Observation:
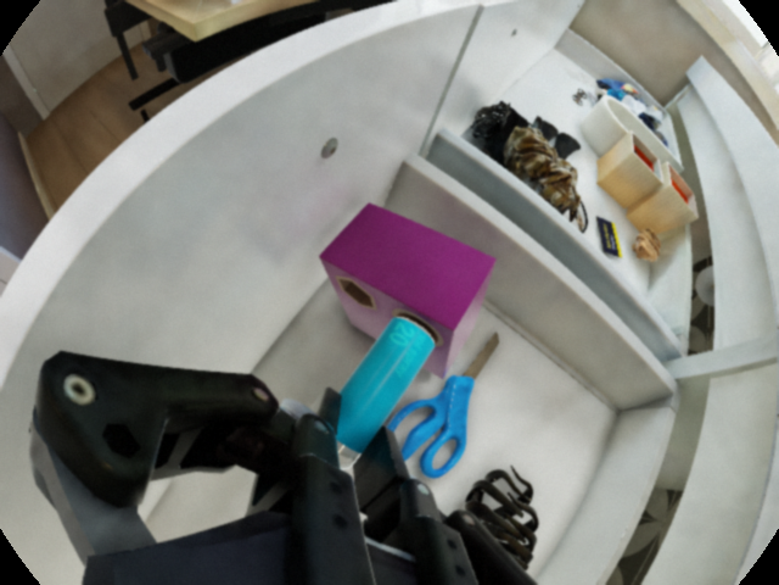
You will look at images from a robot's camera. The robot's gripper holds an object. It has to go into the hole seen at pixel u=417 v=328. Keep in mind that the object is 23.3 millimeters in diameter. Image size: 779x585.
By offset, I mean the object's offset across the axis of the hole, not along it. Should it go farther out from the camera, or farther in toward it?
Farther out from the camera, 16 mm.
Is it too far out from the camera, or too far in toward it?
Too far in toward the camera, 16 mm.
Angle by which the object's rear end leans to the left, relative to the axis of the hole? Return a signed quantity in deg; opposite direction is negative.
0
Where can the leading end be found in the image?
(415, 329)
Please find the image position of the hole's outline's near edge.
(422, 321)
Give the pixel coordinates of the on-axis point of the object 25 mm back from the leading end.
(384, 374)
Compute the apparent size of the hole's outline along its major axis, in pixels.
49
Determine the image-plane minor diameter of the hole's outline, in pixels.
16
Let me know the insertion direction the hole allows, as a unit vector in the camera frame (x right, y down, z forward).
[0.56, -0.74, 0.36]
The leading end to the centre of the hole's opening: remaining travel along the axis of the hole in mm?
7 mm
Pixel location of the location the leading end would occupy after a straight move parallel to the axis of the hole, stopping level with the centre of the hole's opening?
(422, 318)
